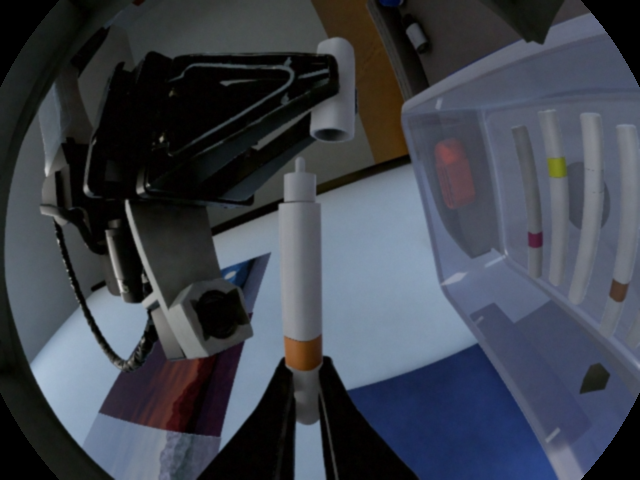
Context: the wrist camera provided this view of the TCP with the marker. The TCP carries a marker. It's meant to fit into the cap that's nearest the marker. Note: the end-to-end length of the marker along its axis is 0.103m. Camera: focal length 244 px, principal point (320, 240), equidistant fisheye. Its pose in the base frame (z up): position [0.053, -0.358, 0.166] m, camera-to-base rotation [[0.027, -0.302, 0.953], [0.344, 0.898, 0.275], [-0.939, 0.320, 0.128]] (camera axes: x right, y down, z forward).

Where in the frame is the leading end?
(300, 157)
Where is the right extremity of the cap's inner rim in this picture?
(349, 136)
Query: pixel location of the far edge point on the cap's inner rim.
(330, 141)
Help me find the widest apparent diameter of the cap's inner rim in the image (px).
36 px
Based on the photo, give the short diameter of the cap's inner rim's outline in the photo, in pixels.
13 px
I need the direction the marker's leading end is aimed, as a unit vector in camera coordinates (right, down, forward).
[-0.01, -1.00, -0.08]
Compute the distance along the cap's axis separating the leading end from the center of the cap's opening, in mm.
5.8 mm
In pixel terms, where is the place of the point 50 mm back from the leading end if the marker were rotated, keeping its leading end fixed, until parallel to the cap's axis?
(292, 306)
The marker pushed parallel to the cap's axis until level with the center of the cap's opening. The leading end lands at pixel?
(301, 140)
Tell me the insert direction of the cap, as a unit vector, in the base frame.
[0.25, -0.89, -0.38]
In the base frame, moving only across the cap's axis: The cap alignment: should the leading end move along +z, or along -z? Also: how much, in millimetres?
-z, 9.9 mm
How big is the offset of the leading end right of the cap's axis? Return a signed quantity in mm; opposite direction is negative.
-9.8
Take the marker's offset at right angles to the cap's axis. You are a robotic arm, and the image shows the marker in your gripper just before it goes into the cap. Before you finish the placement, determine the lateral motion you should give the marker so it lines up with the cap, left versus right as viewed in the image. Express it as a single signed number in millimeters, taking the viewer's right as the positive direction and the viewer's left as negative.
+9.8 mm
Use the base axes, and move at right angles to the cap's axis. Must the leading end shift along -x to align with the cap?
yes
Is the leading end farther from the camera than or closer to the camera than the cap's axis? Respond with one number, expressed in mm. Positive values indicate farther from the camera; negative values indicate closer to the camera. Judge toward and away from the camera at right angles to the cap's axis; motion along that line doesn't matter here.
6.7
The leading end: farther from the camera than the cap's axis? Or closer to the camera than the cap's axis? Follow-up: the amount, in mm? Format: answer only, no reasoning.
farther, 6.7 mm
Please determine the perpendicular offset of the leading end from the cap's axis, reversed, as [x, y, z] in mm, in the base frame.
[-6.0, 2.5, -9.9]
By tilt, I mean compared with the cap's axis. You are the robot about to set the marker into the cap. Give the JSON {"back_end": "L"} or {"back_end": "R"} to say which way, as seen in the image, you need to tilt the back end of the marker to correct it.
{"back_end": "L"}
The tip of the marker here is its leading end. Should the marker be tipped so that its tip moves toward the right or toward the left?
Its tip should move toward the right.
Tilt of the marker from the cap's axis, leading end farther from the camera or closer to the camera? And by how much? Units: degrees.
closer, 1°
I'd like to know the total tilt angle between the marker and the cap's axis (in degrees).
4°
